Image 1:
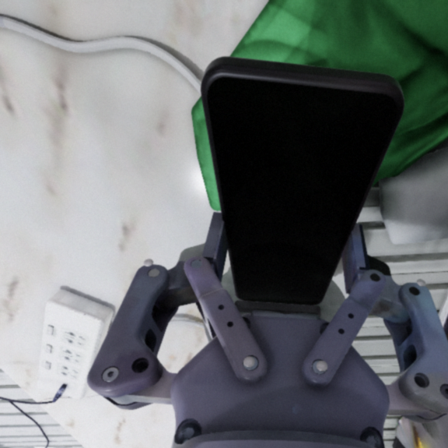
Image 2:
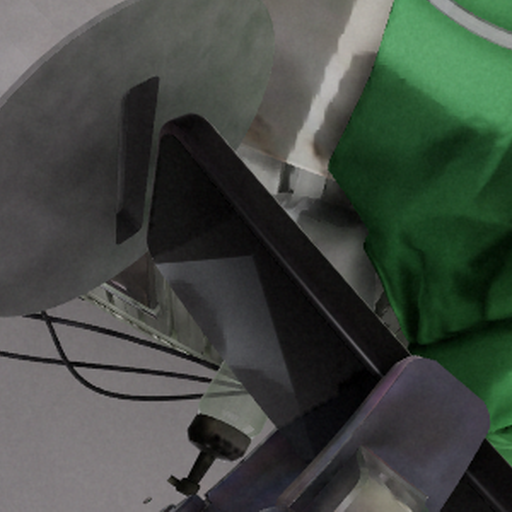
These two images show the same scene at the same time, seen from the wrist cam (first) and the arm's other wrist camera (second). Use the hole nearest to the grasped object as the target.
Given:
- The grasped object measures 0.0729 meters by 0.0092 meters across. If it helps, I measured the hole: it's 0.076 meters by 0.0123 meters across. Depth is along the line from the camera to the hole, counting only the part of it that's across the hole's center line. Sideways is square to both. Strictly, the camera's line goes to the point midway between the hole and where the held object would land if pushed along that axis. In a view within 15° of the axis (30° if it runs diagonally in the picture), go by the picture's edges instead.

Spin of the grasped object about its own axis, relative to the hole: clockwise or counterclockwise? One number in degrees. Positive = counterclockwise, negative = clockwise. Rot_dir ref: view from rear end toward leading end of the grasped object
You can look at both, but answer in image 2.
1

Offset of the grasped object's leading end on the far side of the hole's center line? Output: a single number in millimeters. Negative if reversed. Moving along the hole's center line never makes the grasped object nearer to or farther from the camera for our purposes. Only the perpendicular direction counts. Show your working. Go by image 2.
Image 2: leading end at [161, 185], hole at [133, 176]
Image 1: leading end at [278, 299], hole at [277, 308]
Let g be the gap along the axis, d the offset away from image 2's camera, and s the offset downward in image 2
s ≈ -3.9 mm
In image 2 it looks 7.9 mm out along the axis: 0.9 g + 0.43 d + 0.01 s = 7.9
In image 1 it looks 0.2 mm across the axis (right is positive): 0.88 d + 0.48 s = 0.2
Solving: g = 7.7 mm, d = 2.4 mm
So: 2.4

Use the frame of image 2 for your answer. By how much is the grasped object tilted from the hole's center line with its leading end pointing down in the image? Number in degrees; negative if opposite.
-9

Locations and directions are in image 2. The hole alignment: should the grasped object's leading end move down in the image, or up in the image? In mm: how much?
3.9 mm down

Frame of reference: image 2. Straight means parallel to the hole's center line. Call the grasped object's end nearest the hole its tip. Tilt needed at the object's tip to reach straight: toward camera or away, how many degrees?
Toward, 4°

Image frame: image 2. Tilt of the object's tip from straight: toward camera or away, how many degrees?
Away, 4°
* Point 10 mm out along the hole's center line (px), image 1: [278, 302]
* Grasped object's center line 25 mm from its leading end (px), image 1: [280, 285]
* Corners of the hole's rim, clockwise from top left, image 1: [235, 300], [320, 306], [321, 317], [233, 311]
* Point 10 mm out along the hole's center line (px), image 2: [155, 198]
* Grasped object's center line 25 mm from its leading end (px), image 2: [209, 251]
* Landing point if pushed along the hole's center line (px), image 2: [144, 169]
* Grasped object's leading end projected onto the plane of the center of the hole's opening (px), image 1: [278, 304]
